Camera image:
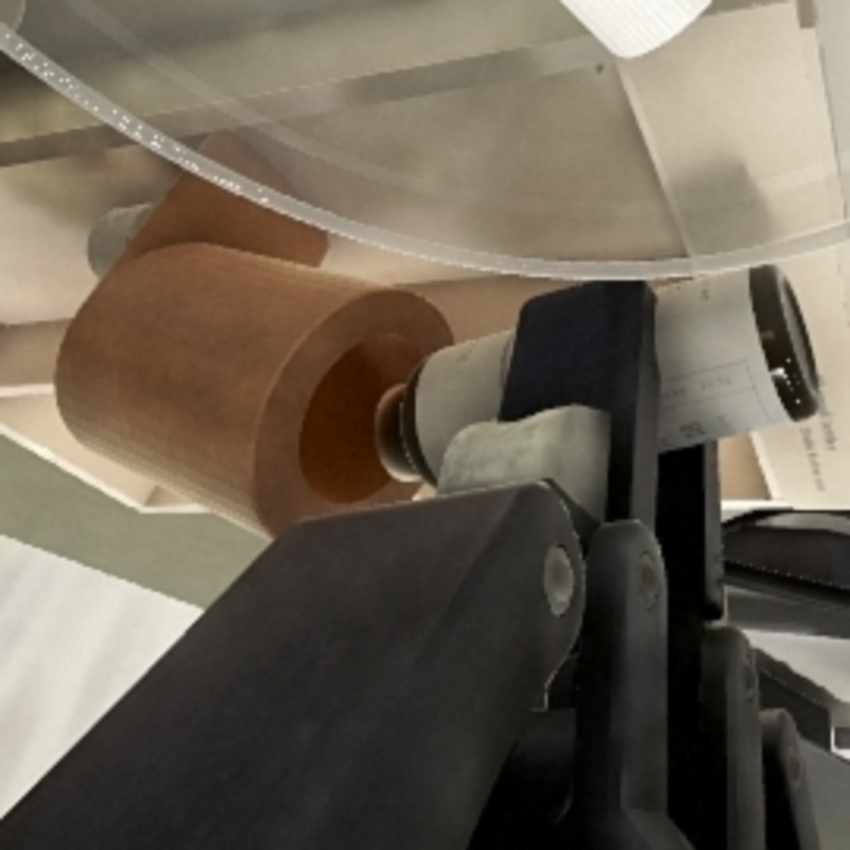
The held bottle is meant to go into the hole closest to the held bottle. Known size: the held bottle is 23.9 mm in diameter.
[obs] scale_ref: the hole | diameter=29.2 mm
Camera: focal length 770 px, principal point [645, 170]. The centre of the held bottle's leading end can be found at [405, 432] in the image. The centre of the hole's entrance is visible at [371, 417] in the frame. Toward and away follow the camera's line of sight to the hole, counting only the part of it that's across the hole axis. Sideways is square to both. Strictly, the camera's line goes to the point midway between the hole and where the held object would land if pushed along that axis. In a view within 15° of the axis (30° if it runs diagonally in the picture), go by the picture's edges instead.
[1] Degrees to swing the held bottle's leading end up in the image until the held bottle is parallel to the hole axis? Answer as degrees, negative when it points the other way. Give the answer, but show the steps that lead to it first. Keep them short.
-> Leading end at [405, 432]
50 mm back along its center line: [674, 365]
If it were straight, that would be at [663, 522]
The difference has a component of 153.5 px up in the image
At about 7.07 px/mm, that's 153.5 / 7.07 = 21.7 mm
Its rear end leans asin(21.7 / 50) = 26° that way, so its leading end points down in the image
Answer: 26

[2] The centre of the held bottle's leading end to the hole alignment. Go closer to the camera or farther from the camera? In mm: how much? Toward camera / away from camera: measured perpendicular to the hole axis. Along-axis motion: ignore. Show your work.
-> Leading end at [405, 432], hole at [371, 417]
Gap along the axis ≈ 7.6 mm
Pushed straight in, it lands at [373, 421]
Its miss has a component of 3.9 px farther from the camera
Scale that way ≈ 3.92 px/mm
Offset = 3.9 / 3.92 = 1.0 mm
Answer: 1.0 mm closer
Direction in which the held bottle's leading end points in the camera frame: [-0.92, 0.30, 0.26]
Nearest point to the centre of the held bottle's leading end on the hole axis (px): [402, 428]
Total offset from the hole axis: 1.1 mm
